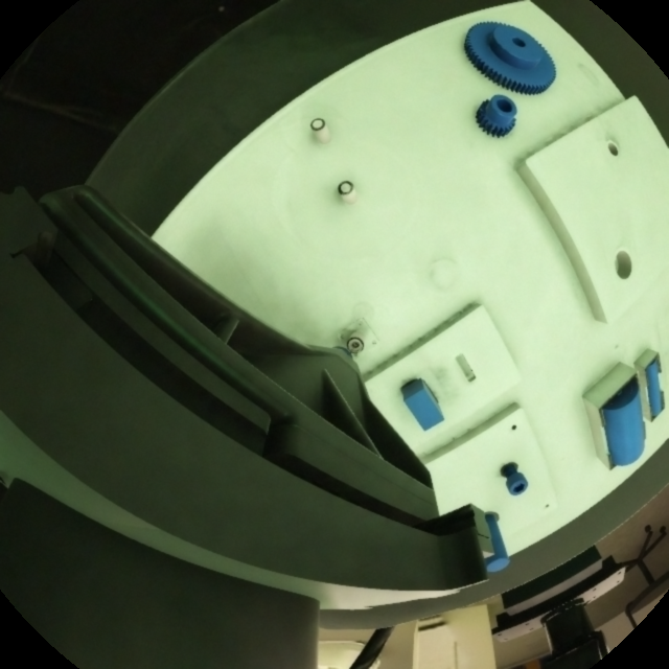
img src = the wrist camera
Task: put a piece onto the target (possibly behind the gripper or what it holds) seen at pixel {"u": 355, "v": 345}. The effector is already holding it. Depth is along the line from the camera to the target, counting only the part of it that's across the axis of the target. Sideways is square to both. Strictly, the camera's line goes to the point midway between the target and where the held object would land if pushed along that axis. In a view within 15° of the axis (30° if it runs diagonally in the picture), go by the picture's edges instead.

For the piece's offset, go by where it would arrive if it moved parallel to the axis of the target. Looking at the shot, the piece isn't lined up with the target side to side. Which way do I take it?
Right

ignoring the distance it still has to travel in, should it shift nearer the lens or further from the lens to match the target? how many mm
nearer the lens, 9.4 mm

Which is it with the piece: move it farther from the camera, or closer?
Move it closer to the camera, 9.4 mm.

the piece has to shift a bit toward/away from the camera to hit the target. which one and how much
toward, 9.4 mm
